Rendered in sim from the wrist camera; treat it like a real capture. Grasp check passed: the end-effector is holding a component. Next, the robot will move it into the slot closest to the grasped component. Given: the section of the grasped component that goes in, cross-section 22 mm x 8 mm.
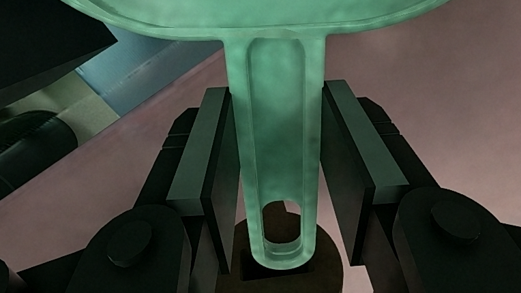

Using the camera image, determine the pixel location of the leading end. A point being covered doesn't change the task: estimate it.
(283,260)

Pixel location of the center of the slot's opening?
(276,259)

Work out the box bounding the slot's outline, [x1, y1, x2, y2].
[239, 241, 315, 281]

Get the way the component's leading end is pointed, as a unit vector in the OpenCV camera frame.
[0.05, 0.92, 0.39]

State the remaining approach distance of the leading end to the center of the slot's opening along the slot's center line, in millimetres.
2.5 mm

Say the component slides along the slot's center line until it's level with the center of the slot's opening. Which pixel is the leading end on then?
(283,265)

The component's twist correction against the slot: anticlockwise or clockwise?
The twist correction is anticlockwise.

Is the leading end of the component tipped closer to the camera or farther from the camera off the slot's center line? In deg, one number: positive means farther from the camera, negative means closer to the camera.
1

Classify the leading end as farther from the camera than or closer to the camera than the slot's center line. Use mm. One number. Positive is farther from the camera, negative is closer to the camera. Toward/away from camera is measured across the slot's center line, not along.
-2.2

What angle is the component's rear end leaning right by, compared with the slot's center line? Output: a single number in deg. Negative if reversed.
0
